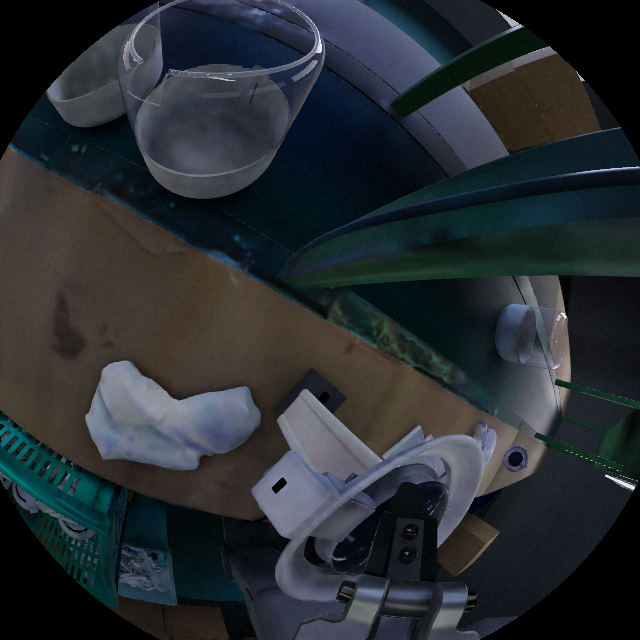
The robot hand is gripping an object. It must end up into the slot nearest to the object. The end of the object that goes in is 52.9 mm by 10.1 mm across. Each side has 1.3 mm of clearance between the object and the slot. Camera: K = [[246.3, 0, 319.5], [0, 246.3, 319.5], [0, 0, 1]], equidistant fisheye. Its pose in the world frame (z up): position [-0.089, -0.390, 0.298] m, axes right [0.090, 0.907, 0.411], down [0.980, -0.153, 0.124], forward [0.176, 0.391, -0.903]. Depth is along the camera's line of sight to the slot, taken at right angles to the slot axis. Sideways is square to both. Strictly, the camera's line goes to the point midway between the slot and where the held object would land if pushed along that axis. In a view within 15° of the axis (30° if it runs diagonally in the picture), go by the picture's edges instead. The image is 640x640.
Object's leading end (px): (293, 406)
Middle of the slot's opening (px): (313, 410)
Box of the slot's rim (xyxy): [294, 390, 331, 428]
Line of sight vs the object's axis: 28°
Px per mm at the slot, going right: 0.8
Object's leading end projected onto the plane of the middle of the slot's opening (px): (292, 406)
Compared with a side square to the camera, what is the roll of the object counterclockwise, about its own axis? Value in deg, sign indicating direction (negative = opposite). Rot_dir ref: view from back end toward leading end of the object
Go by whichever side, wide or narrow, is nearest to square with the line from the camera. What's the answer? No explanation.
17
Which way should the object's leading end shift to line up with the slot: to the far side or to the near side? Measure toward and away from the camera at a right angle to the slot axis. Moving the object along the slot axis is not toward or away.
Far side
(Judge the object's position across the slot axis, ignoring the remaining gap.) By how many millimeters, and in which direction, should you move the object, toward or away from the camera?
22.4 mm away from the camera
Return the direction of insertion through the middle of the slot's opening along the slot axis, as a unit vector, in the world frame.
[0.00, 0.00, -1.00]
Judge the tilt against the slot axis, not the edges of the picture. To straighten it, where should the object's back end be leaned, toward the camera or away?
It should be leaned away from the camera.
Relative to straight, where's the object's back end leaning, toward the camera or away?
It's leaning toward the camera.
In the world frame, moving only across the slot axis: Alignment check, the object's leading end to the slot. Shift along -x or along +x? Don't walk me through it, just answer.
+x
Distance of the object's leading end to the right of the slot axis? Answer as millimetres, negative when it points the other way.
-16.0
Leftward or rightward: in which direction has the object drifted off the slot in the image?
Leftward
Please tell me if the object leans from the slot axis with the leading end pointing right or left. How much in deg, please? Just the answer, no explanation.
1° right
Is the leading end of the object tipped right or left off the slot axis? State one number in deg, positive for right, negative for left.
1
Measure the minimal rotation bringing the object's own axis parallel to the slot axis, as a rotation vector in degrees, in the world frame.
[-2, 4, 0]
